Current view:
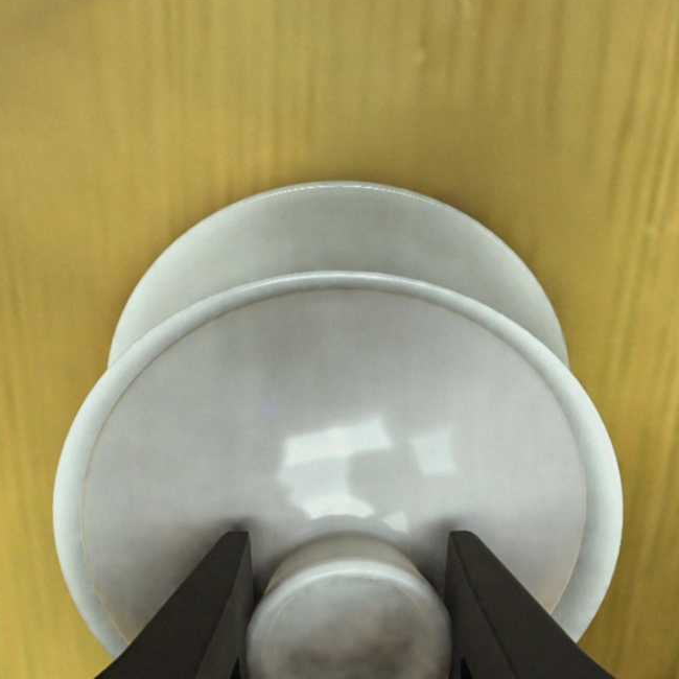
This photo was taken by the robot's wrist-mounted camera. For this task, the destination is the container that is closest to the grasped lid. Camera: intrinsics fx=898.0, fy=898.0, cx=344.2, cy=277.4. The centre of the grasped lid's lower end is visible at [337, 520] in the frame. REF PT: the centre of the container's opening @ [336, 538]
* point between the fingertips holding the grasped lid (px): [349, 569]
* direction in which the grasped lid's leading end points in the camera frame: [-0.06, -0.31, 0.95]
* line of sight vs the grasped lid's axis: 33 degrees
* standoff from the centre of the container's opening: 3.1 mm
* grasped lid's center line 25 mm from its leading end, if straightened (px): [337, 641]
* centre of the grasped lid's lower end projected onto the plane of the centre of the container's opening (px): [337, 508]
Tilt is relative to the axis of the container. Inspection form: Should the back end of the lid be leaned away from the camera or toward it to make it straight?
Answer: The back end should be leaned 2° away from the camera.
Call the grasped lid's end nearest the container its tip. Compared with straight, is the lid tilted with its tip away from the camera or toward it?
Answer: It's tilted with its tip away from the camera.
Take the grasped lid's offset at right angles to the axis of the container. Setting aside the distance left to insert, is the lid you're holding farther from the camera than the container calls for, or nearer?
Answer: Nearer
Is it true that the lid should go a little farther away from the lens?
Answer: Yes
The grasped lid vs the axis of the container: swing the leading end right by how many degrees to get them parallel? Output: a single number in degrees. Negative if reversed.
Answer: 3
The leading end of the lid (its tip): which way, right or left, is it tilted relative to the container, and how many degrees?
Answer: Left, 3°
